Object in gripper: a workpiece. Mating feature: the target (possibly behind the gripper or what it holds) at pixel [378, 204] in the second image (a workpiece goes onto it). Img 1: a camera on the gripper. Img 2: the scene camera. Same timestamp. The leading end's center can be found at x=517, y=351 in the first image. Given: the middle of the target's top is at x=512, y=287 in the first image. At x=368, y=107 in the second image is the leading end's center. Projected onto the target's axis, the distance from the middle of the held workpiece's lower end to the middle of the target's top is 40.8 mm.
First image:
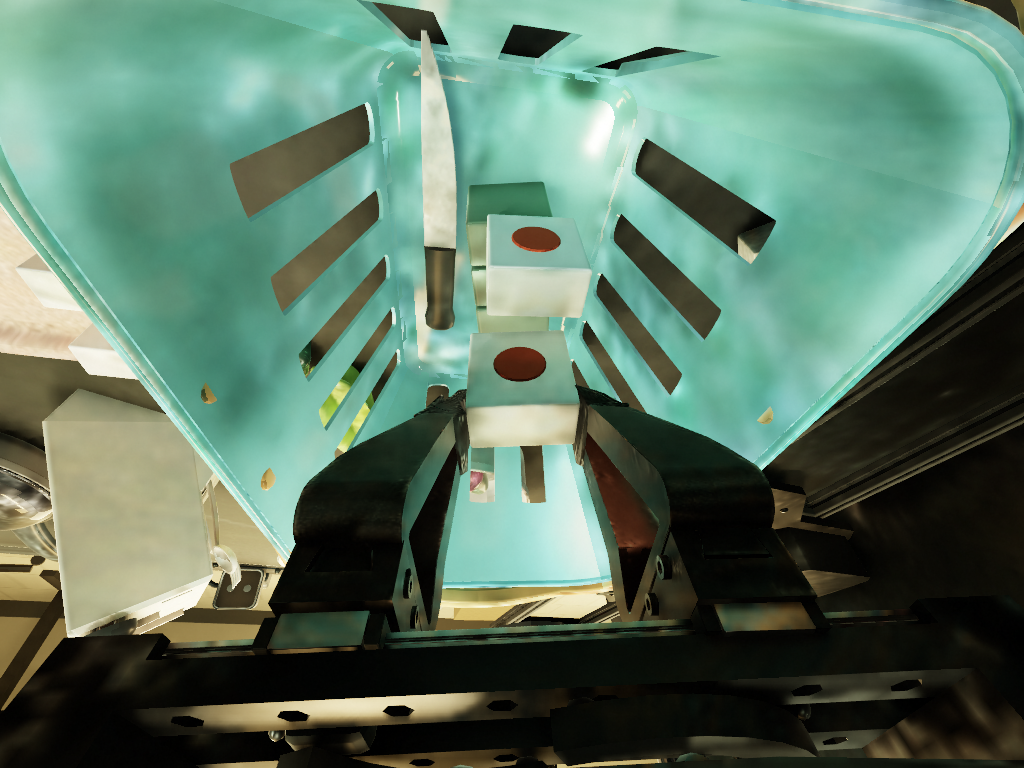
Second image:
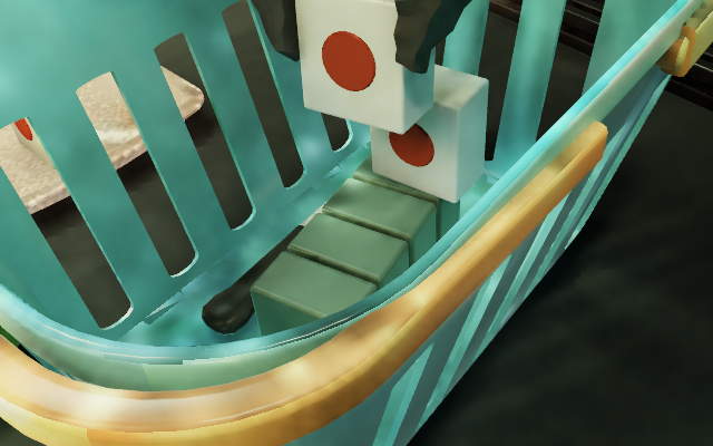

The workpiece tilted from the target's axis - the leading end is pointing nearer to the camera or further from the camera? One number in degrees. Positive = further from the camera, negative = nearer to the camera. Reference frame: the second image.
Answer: -4
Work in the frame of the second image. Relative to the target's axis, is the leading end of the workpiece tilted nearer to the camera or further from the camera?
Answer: nearer
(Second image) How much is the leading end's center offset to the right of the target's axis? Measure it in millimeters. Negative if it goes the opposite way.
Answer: -1
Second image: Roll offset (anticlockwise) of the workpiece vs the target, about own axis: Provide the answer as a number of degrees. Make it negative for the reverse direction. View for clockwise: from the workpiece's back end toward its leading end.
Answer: -1
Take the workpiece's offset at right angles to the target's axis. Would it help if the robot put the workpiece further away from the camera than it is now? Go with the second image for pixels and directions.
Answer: Yes
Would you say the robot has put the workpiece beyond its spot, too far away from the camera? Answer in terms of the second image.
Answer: No
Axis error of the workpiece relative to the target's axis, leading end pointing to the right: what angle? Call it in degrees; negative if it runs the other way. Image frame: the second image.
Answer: -2
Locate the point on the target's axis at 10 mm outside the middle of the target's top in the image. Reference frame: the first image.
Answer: x=513, y=300
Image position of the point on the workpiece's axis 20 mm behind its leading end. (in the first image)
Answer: x=519, y=386
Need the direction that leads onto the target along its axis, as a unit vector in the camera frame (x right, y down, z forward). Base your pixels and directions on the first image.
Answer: [-0.05, -0.73, 0.68]
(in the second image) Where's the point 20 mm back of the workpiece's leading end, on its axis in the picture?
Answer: x=366, y=46
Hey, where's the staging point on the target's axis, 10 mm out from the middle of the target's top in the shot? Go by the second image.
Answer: x=376, y=182
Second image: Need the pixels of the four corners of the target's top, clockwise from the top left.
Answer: x=348, y=175, x=437, y=202, x=411, y=237, x=319, y=207
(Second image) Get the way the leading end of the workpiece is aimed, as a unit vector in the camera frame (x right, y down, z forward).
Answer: [0.03, 0.79, 0.61]
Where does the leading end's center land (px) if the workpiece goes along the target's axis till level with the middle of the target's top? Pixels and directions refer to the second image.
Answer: x=375, y=208
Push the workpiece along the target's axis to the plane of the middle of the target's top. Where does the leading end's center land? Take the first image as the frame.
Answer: x=512, y=291
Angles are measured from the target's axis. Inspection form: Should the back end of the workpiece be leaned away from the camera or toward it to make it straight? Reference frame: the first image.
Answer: The back end should be leaned 4° away from the camera.
